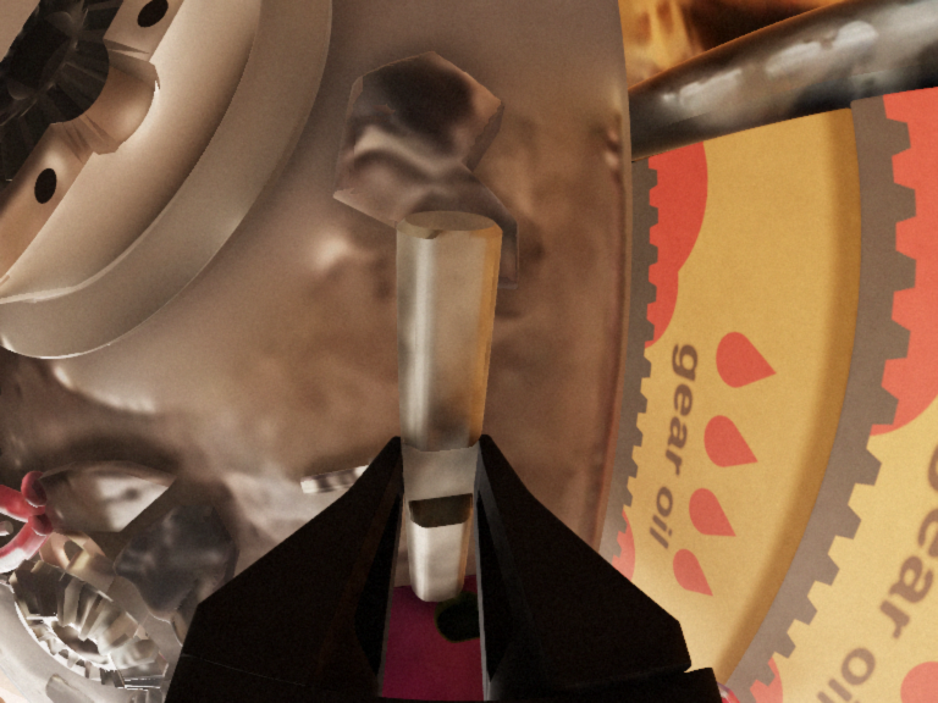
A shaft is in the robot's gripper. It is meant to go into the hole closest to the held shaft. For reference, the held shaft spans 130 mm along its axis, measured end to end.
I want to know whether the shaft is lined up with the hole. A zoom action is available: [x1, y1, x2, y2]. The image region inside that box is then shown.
[340, 420, 620, 700]
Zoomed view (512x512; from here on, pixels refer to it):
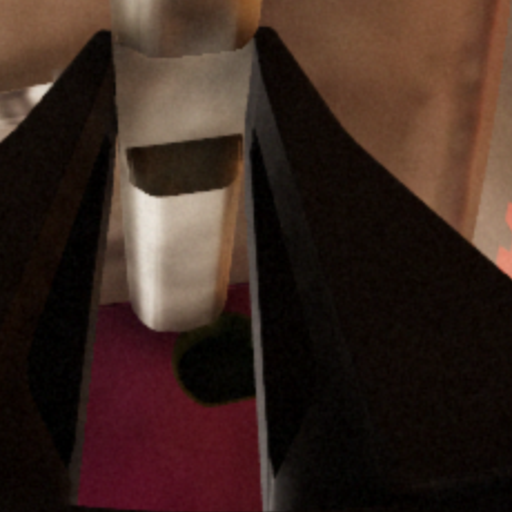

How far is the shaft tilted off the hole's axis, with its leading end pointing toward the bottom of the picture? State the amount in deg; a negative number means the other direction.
11

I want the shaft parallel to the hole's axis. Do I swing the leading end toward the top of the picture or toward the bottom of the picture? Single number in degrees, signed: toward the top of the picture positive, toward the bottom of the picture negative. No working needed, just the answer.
11

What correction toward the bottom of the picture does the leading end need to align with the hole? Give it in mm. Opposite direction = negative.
13.1

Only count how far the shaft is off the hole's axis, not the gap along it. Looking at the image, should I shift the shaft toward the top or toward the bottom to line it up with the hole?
Shift it toward the bottom of the image.

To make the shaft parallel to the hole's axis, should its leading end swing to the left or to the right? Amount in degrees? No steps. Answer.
0 deg

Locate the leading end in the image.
[177, 296]

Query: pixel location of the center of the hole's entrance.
[226, 360]

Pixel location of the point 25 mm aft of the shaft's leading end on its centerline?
[178, 234]

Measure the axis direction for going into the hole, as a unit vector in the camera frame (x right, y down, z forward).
[-0.07, 0.74, 0.67]

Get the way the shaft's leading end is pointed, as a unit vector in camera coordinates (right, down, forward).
[-0.07, 0.86, 0.51]

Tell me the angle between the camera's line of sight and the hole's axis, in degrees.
12

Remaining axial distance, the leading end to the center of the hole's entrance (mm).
Unclear when looking along the axis: about 1 to 19 mm. A side view would settle it.

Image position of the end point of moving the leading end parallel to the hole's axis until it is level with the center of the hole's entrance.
[177, 301]

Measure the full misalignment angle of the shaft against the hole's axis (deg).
11
